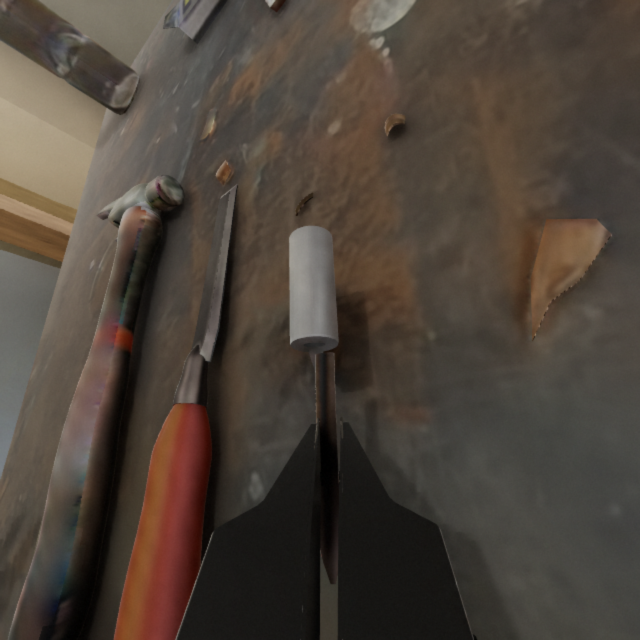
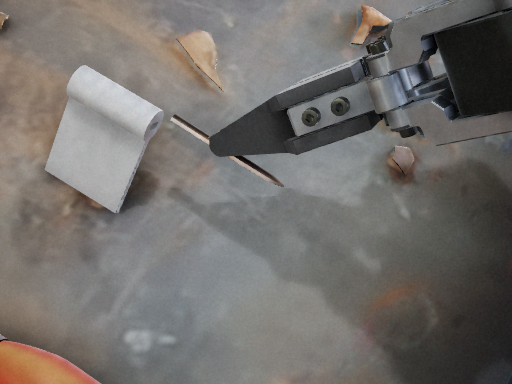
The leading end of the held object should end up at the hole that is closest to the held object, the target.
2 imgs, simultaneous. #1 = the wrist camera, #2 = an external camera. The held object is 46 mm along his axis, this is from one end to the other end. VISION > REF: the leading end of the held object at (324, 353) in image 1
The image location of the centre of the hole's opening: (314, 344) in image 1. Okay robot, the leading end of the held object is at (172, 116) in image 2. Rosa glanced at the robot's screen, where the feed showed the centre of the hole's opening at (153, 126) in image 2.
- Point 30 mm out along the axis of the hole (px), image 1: (318, 470)
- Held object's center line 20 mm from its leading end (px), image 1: (328, 441)
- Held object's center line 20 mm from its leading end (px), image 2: (220, 146)
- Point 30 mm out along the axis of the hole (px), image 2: (226, 168)
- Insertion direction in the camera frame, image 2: [-0.85, -0.50, 0.16]
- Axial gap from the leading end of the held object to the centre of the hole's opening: 4 mm
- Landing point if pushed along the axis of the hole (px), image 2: (162, 111)
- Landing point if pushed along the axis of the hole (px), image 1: (323, 336)

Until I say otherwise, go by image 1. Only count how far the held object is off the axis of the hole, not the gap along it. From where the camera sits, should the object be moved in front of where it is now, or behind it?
behind

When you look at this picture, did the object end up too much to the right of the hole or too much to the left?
right

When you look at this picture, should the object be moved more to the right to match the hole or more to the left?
left
